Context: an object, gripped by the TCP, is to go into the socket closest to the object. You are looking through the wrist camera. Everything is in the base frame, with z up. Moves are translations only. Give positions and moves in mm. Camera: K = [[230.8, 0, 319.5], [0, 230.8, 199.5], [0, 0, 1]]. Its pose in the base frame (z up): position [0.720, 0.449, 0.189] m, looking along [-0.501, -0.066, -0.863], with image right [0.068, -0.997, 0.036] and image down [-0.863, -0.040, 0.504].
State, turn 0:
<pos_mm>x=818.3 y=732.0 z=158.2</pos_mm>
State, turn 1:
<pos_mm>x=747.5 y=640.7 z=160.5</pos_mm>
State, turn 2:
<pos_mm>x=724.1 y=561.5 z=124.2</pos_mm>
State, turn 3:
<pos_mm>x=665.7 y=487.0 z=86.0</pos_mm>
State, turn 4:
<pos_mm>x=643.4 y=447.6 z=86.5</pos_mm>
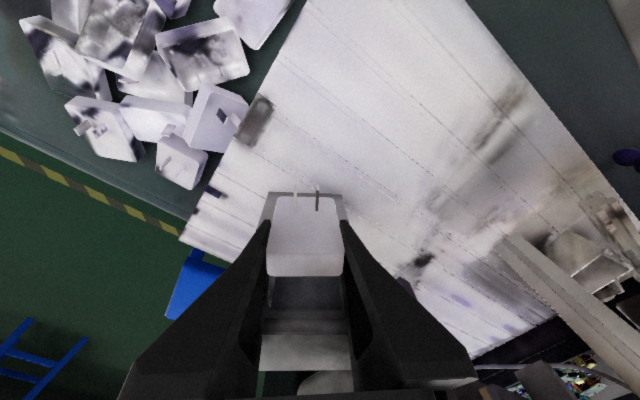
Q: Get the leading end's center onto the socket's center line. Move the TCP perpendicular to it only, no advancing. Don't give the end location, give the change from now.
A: x=0.0 y=-2.5 z=2.2
